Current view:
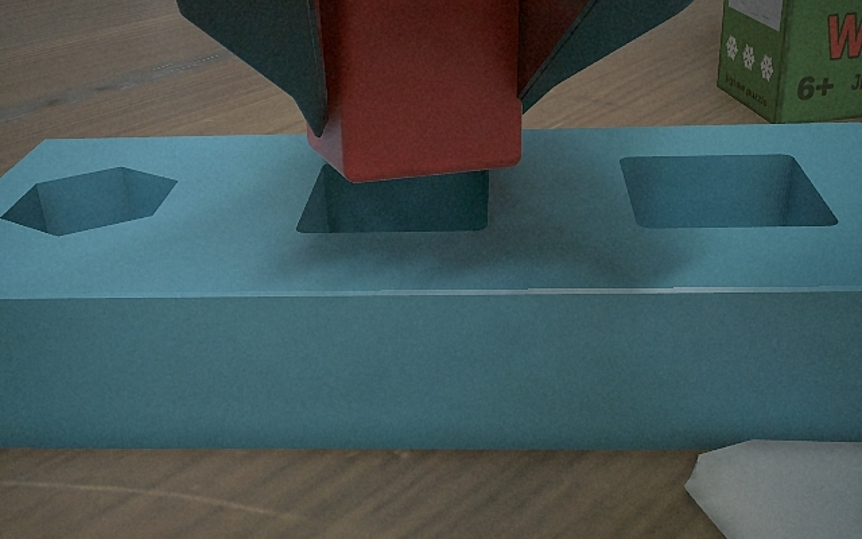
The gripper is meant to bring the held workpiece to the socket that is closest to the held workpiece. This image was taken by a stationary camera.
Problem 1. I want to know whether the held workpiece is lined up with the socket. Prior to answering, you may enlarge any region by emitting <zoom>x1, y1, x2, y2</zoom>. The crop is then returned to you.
<zoom>220, 0, 570, 350</zoom>
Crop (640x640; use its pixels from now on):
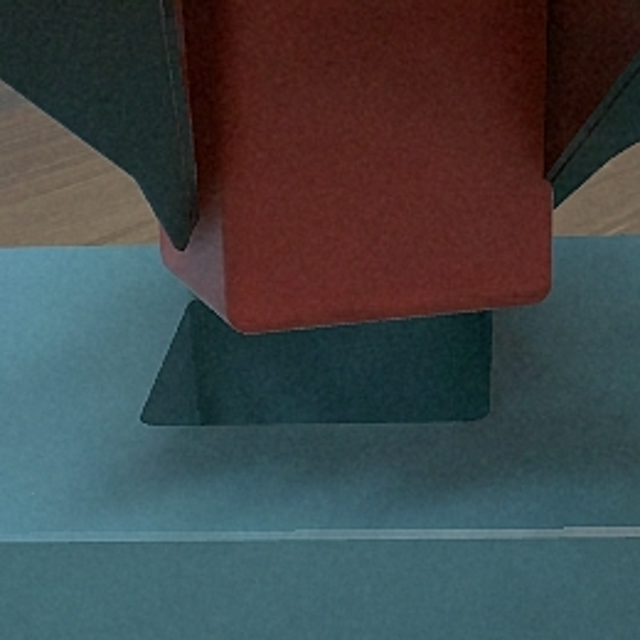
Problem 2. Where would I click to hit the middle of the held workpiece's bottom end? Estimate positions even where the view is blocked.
(348, 288)
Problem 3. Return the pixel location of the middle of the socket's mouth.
(327, 354)
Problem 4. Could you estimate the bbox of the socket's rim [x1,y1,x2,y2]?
[135, 291, 493, 426]
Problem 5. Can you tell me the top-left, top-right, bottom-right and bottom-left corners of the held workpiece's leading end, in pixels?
(160, 272), (440, 247), (556, 307), (235, 340)
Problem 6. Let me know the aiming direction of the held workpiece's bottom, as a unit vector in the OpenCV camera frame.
[0.02, 0.95, 0.32]
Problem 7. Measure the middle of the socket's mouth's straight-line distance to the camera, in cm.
24.0 cm
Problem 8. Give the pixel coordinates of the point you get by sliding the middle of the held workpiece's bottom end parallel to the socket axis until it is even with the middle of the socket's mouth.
(350, 334)
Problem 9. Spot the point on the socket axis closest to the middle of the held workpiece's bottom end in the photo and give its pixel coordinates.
(324, 307)
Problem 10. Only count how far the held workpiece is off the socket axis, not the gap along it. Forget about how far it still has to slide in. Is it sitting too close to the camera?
No
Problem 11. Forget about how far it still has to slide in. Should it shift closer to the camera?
Yes
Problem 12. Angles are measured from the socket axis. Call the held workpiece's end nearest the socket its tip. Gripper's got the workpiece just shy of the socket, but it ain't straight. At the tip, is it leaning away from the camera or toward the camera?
Toward
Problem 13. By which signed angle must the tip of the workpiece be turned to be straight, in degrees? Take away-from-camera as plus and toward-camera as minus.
+8°
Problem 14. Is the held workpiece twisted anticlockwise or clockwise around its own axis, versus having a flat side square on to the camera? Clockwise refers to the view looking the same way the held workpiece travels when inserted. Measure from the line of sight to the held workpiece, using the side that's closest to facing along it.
Anticlockwise
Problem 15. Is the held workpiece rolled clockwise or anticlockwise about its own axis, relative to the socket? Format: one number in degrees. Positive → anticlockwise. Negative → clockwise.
23
